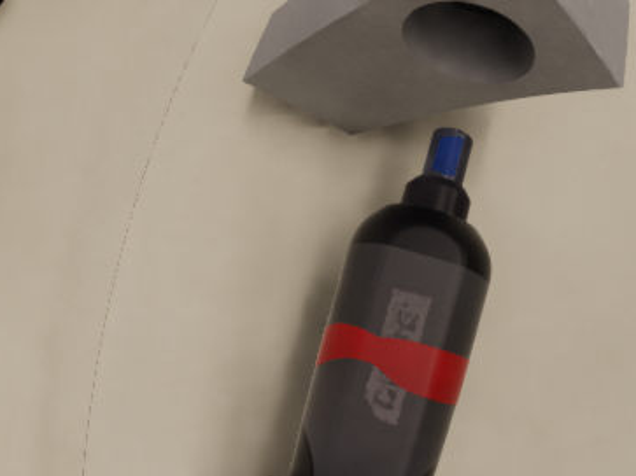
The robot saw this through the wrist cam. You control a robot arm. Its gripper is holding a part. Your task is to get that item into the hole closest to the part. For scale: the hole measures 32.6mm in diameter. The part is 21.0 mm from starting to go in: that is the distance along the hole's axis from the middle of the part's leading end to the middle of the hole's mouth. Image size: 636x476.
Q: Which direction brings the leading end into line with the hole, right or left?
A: left
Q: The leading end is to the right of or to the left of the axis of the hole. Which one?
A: right
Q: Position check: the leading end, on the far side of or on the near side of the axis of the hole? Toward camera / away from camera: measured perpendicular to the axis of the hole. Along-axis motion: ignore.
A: far side
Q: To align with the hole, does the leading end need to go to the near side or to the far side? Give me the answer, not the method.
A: near side
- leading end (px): (453, 137)
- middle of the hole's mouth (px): (467, 45)
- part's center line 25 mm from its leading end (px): (429, 225)
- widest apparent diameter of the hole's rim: 137 px
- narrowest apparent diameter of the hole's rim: 76 px
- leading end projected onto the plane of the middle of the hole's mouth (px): (470, 74)
